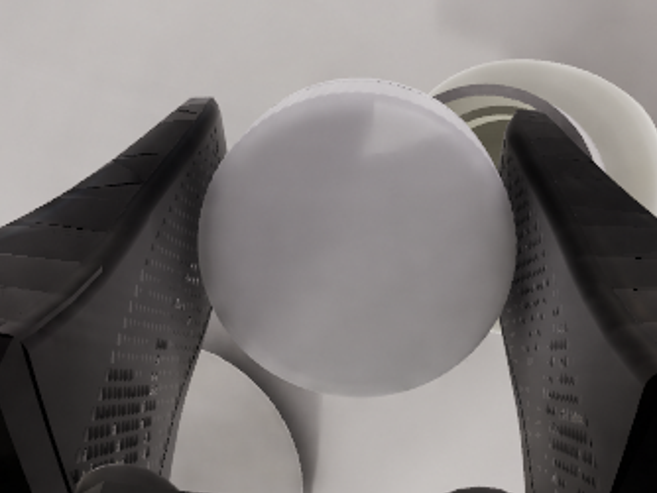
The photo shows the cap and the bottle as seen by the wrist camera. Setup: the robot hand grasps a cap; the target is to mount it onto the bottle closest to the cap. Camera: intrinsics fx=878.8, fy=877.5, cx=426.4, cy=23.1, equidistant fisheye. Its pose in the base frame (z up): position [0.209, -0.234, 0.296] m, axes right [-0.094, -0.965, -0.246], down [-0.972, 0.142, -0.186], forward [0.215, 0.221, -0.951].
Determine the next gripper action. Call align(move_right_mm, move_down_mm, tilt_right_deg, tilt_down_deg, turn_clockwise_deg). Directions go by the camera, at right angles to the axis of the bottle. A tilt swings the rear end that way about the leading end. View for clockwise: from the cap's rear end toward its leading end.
align(15.3, -2.7, -17, -12, 0)
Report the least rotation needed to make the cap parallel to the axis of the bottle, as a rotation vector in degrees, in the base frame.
[-15, 14, 0]
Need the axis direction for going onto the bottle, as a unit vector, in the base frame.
[0.00, 0.00, -1.00]
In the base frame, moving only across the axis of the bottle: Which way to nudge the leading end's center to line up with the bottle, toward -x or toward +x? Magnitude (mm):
+x, 1 mm
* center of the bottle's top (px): [482, 200]
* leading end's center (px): [360, 219]
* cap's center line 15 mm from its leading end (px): [356, 249]
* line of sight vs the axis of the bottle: 10.6°
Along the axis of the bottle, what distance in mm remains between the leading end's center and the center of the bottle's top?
Can't tell exactly from nearly end-on: about 7 to 20 mm. A side view would settle it.
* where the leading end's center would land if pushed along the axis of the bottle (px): [379, 218]
